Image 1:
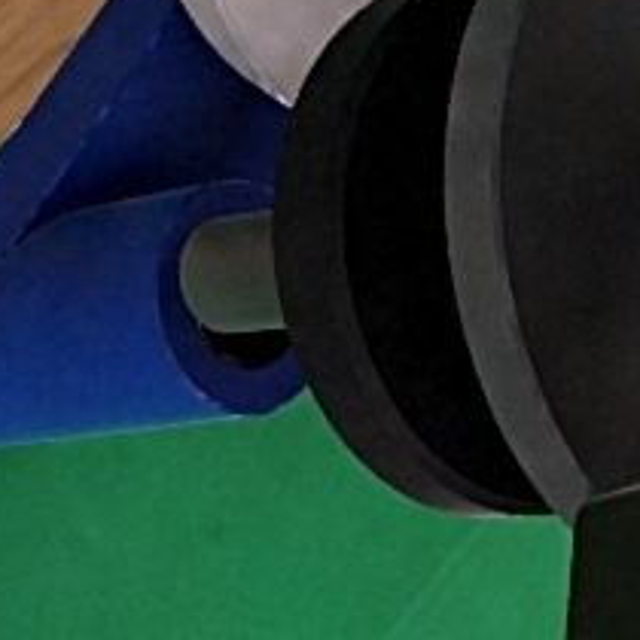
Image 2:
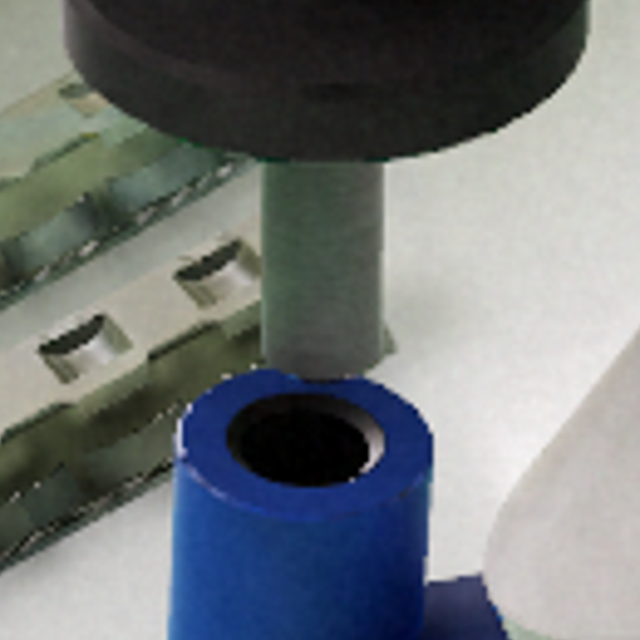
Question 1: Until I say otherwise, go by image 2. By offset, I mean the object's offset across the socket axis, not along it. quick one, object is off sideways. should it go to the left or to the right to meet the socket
to the left
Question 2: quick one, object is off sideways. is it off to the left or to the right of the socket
to the right
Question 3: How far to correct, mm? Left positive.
1 mm
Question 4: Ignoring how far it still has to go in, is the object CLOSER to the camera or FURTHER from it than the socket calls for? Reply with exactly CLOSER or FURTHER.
FURTHER
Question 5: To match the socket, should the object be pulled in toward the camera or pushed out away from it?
Pulled in
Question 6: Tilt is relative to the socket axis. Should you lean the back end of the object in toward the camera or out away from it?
toward
